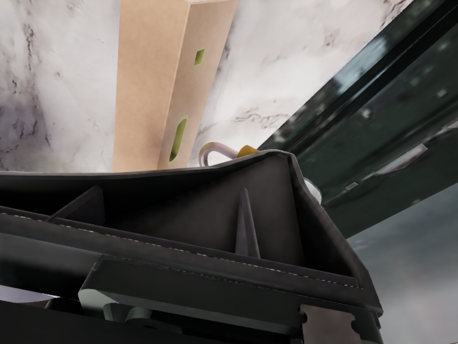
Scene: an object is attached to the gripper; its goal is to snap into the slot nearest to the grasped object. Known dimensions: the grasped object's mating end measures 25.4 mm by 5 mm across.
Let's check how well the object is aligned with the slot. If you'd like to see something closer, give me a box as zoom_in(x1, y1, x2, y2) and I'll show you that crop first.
zoom_in(150, 90, 250, 190)
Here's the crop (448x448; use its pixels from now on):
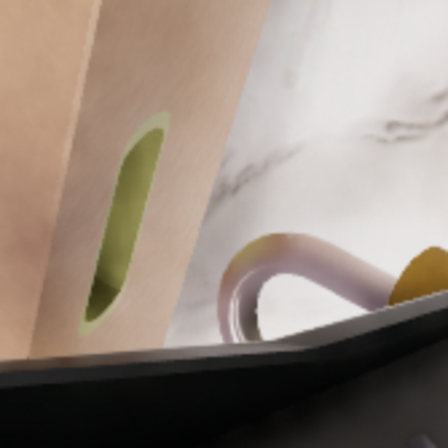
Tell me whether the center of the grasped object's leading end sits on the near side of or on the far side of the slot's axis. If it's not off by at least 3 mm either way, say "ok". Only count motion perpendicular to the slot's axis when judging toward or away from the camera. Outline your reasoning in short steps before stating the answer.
Leading end at (222, 286), slot at (122, 229)
Gap along the axis ≈ 14.6 mm
Pushed straight in, it lands at (123, 228)
Its miss has a component of 0.0 px to the far side
Scale that way ≈ 2.64 px/mm
Offset = 0.0 / 2.64 = 0.0 mm
Answer: ok
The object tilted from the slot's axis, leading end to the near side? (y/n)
No
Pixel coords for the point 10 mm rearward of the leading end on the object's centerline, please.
(287, 322)
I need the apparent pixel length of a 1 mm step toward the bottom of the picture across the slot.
8.0
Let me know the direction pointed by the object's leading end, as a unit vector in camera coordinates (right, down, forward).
[-0.82, -0.46, 0.33]
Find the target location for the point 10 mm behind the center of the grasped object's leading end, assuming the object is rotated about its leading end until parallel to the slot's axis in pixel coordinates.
(290, 326)
